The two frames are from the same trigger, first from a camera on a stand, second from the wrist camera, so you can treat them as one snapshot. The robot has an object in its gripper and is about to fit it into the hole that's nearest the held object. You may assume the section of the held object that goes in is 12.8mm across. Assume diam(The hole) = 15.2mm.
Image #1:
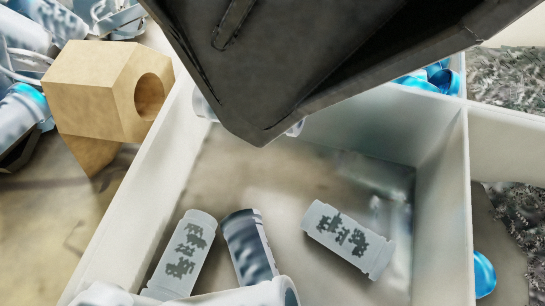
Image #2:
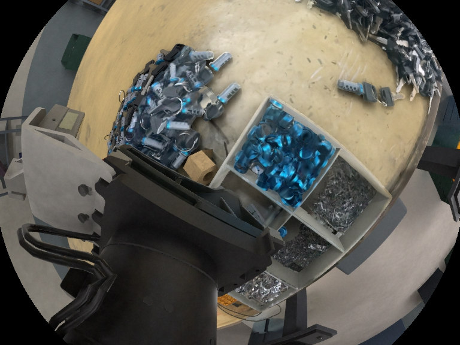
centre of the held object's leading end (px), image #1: [201, 97]
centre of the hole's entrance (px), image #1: [150, 97]
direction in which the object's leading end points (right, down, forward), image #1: [-0.94, -0.16, 0.32]
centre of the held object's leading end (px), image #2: [217, 189]
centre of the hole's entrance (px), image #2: [208, 176]
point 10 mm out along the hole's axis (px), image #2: [213, 182]
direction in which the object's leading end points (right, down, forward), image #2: [-0.66, -0.67, 0.35]
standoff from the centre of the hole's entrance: 20 mm
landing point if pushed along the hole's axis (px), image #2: [206, 176]
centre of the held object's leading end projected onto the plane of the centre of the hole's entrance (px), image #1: [145, 92]

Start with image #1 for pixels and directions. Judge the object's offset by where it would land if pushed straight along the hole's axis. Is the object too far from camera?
No

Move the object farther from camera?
Yes

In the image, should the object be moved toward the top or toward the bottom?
Bottom

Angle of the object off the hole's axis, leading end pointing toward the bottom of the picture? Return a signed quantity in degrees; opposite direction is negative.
-1.9
